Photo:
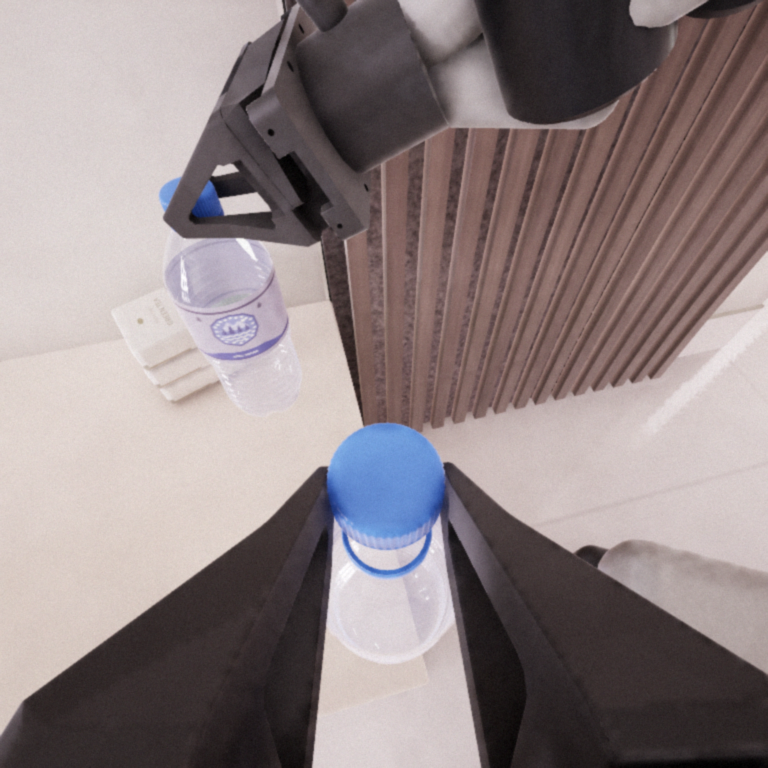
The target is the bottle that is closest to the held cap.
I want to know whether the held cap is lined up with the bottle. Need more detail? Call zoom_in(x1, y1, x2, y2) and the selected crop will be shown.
zoom_in(280, 360, 500, 580)
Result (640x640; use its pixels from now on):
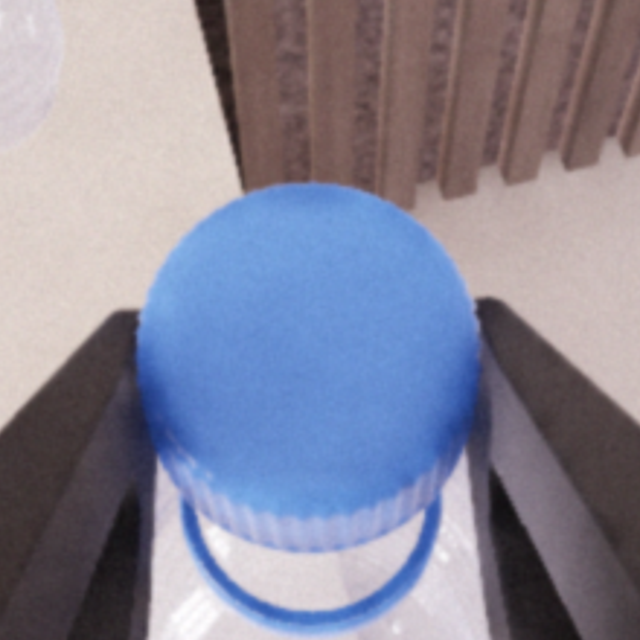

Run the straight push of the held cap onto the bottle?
No. Tilt the held cap's top 4 degrees further from the camera, pivoting on its leading end. Then slide it straight on.
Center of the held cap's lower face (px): [309, 381]
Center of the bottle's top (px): [309, 458]
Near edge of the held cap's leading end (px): [313, 555]
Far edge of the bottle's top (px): [307, 342]
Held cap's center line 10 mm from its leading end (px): [308, 346]
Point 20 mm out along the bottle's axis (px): [308, 390]
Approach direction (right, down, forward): [0.01, 0.57, 0.82]
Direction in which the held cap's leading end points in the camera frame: [0.01, 0.51, 0.86]
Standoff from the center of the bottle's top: 22.6 mm
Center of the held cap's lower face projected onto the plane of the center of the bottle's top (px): [311, 460]
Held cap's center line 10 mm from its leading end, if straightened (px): [308, 338]
